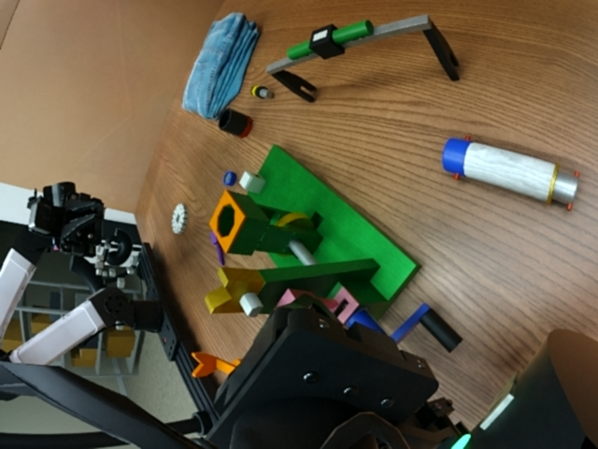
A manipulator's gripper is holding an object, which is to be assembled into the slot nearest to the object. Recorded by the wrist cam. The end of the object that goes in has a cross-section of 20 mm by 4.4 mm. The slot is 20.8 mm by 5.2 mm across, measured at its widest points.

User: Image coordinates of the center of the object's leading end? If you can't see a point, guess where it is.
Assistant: [330, 311]

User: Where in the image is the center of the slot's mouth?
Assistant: [338, 310]

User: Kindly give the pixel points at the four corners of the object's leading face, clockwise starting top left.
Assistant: [336, 300], [339, 303], [324, 321], [322, 318]

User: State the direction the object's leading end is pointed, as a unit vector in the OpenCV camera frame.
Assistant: [0.73, 0.26, 0.63]

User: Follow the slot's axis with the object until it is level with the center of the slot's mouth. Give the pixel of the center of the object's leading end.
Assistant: [339, 310]

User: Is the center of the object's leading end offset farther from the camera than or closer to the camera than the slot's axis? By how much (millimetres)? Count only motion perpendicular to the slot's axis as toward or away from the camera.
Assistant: closer, 1 mm

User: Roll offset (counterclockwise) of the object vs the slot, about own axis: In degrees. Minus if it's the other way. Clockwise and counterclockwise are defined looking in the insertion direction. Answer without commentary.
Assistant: 2

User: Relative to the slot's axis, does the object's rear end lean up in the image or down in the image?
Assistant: up

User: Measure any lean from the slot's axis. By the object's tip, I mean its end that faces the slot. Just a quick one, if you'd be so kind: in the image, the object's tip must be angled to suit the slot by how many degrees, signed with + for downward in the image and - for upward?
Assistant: -7°
